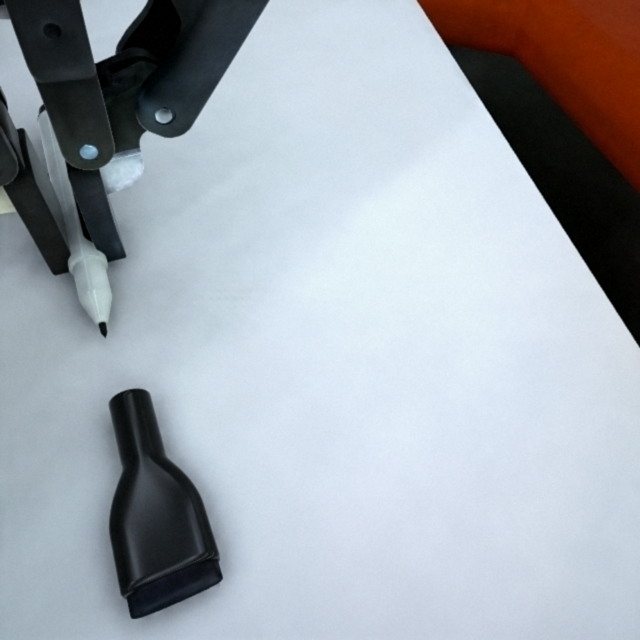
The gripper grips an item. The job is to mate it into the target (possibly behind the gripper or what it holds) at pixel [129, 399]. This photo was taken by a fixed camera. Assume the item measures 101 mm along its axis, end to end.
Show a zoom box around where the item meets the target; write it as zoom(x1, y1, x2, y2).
zoom(0, 230, 230, 460)
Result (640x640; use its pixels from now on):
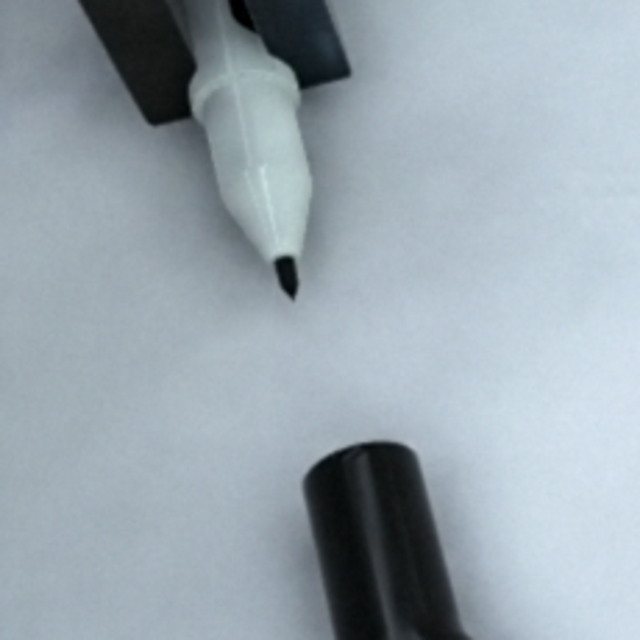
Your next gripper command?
Tilt the item's back end 3° away from the camera, pivoting on its leading end. Shift the item 2.3 mm right and 3.0 mm toward the camera. Then slide it straight in.
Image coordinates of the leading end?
[293, 302]
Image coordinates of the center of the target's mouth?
[360, 470]
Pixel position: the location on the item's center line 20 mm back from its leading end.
[257, 146]
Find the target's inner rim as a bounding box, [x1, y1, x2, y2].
[309, 443, 410, 496]
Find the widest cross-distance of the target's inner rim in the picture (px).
105 px
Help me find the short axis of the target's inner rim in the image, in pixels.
48 px
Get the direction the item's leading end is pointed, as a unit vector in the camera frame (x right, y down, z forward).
[0.39, 0.80, -0.46]
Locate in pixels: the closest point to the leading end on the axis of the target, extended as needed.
[314, 278]
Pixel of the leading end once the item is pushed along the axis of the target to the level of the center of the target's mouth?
[337, 493]
